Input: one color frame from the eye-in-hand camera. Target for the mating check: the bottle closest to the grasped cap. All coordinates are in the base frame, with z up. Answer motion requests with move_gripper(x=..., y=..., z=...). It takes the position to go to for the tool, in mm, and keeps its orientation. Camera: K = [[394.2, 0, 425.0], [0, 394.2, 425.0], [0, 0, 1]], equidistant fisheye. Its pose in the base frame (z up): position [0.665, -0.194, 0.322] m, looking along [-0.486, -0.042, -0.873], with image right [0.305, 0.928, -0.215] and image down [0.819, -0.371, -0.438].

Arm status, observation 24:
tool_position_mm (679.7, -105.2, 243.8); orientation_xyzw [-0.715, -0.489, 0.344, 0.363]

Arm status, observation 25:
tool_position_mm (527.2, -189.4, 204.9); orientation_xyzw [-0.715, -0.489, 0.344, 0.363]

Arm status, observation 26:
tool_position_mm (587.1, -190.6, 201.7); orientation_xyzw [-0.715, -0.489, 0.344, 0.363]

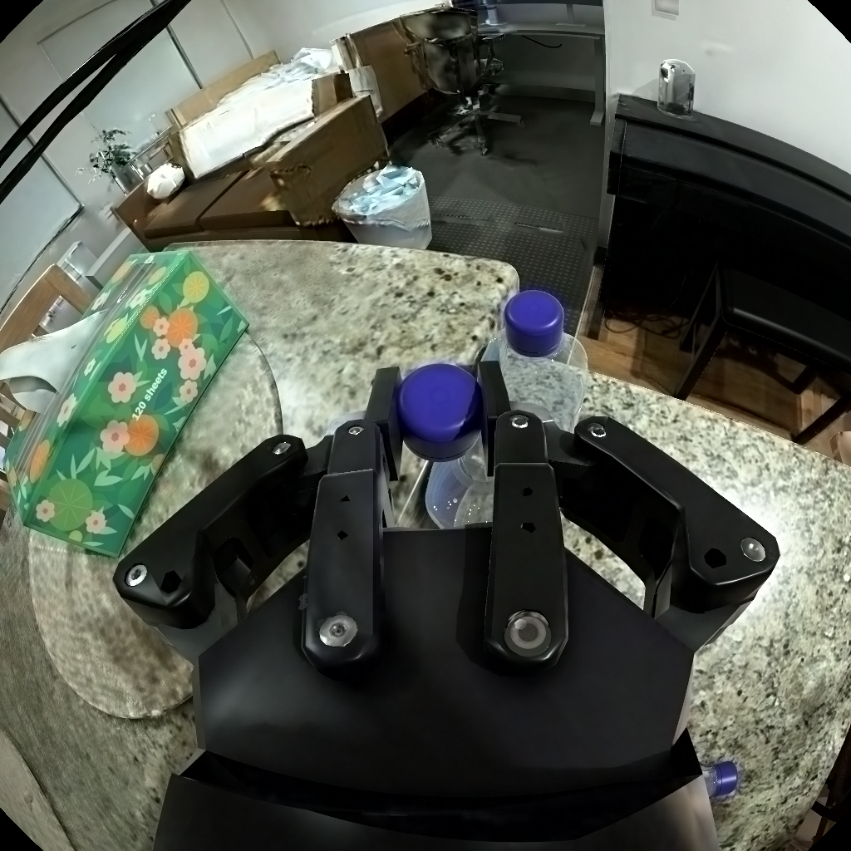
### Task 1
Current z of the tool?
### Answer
201.7
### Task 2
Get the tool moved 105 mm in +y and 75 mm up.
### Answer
move_gripper(x=587.1, y=-85.6, z=276.7)
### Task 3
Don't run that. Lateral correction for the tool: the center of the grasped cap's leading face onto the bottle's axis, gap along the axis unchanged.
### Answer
move_gripper(x=591.3, y=-176.5, z=201.7)
